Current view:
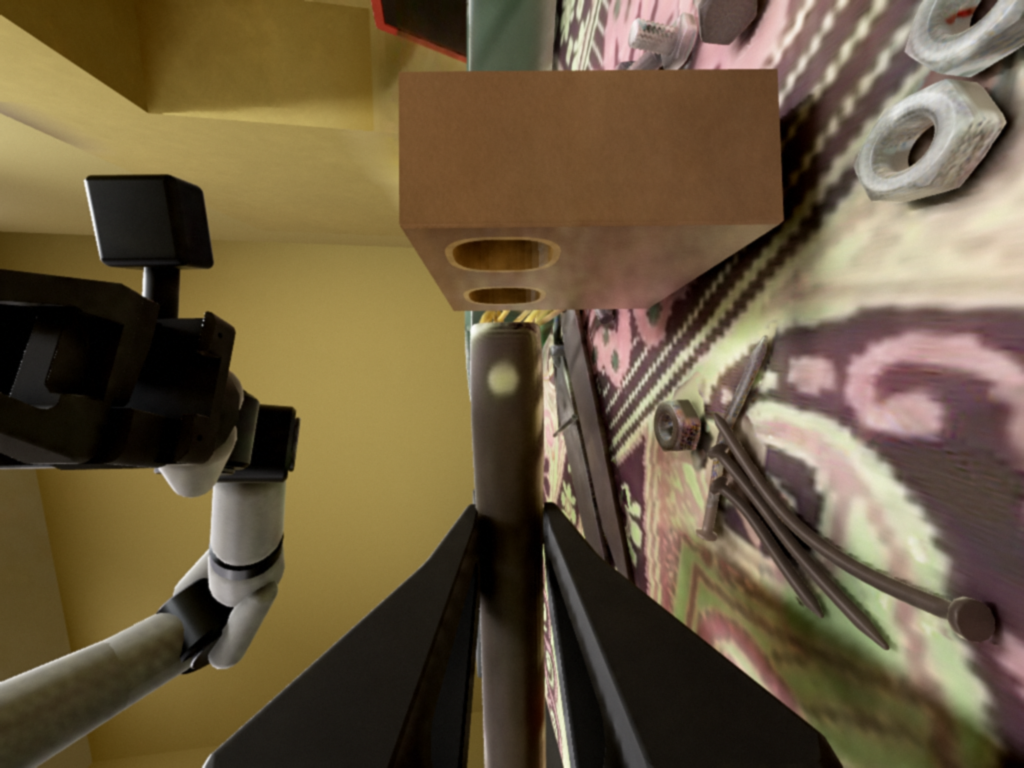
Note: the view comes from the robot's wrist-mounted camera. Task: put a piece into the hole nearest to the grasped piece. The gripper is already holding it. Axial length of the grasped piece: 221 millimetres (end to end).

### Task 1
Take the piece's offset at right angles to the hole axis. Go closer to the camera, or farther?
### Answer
Farther.
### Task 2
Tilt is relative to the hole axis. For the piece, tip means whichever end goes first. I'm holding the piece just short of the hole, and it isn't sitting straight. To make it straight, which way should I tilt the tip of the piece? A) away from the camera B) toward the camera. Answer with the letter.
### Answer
A
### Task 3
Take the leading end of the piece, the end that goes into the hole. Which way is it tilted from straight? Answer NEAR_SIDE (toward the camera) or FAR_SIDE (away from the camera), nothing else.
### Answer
NEAR_SIDE
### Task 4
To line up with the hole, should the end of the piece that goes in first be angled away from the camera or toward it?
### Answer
away
